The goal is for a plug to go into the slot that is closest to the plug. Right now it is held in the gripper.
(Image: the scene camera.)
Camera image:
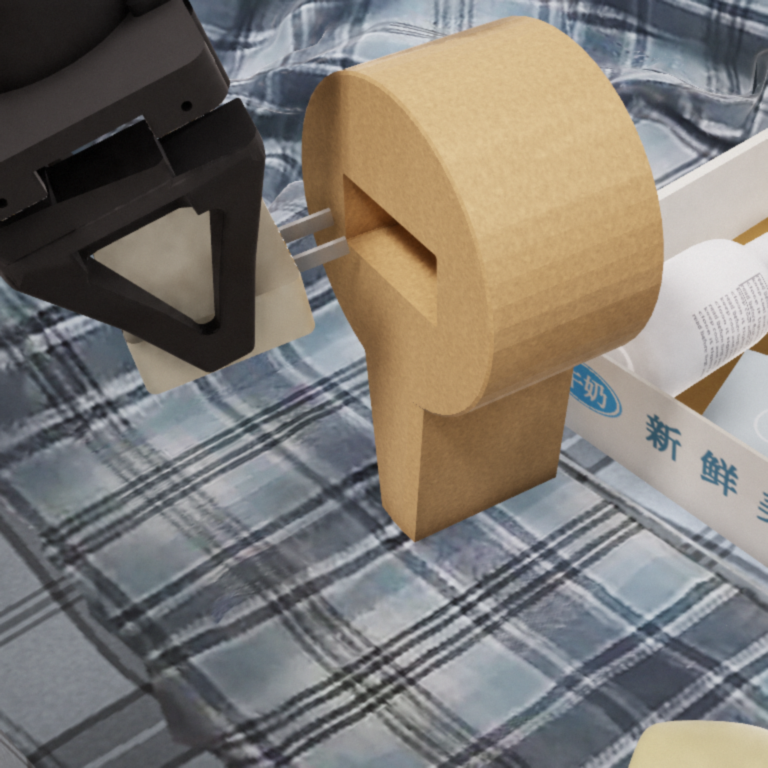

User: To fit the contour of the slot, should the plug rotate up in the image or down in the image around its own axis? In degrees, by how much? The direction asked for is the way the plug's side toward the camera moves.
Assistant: Up, 6 deg
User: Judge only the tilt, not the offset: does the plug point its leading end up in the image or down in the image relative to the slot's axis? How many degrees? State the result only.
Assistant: Up, 1 deg
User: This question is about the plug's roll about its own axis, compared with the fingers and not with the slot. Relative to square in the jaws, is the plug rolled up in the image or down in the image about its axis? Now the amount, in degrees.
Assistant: Down, 7 deg
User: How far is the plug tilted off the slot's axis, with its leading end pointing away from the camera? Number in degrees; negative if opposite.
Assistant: -16
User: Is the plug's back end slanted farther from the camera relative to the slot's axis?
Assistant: Yes
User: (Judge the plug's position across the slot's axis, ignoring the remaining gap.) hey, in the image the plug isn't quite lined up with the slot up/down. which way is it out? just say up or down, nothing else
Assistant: up
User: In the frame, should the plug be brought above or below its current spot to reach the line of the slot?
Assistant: Below
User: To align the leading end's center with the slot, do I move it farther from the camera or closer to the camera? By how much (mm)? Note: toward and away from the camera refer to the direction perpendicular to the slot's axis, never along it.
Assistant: Closer, 21.1 mm
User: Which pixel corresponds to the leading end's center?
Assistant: [339, 230]
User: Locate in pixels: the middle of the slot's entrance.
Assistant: [388, 248]
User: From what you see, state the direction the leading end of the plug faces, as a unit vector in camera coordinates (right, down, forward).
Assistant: [0.92, -0.37, 0.11]
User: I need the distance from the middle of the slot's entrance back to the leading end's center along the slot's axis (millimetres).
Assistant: 2.5 mm
